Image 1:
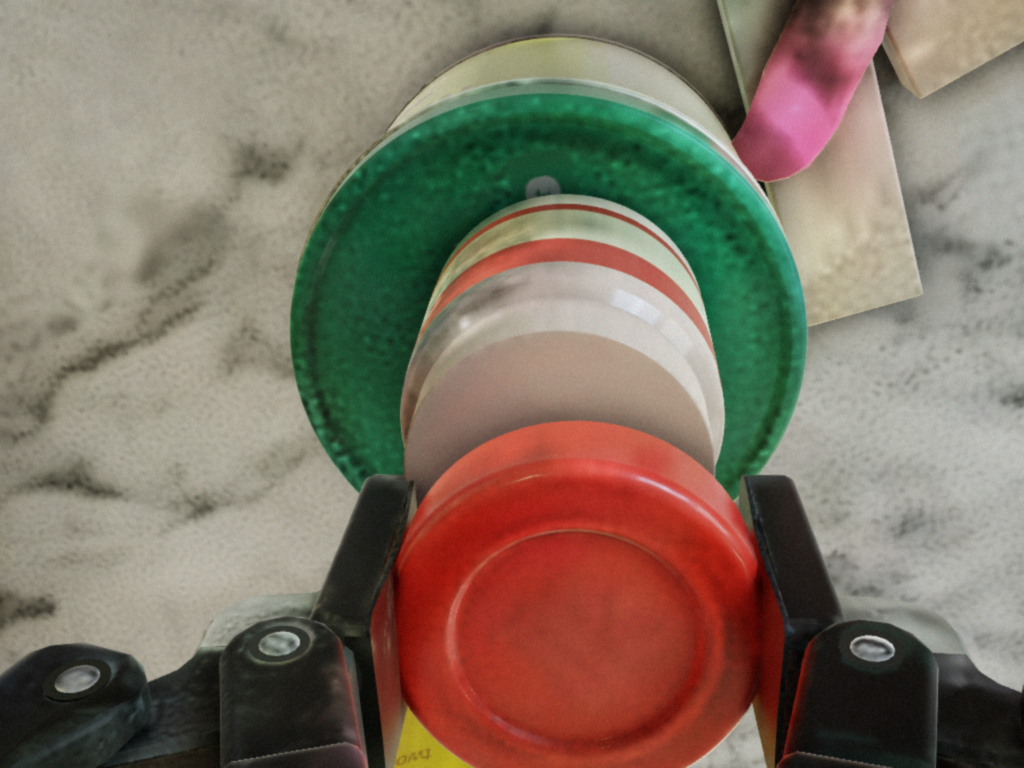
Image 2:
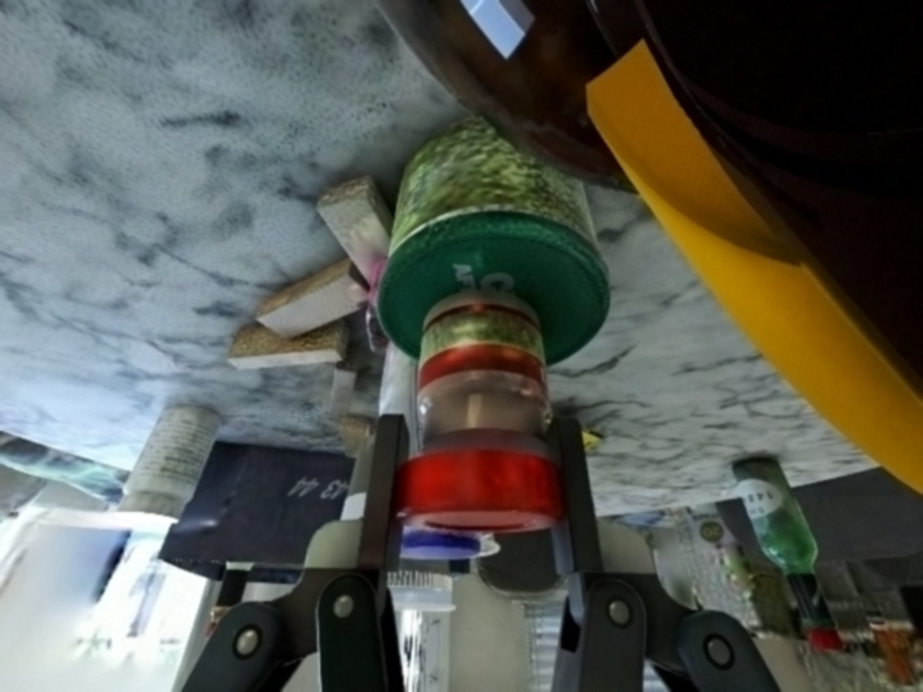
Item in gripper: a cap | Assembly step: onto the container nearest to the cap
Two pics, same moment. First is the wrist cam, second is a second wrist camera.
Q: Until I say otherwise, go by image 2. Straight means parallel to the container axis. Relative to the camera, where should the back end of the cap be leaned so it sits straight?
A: Toward the camera
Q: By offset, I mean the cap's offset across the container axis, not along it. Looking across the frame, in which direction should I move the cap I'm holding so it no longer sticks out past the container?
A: To the right.
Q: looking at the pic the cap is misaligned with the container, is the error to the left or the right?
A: to the left
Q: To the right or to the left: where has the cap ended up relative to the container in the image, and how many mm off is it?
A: To the left, 1.9 mm
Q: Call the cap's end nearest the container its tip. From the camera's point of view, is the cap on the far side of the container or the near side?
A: The near side
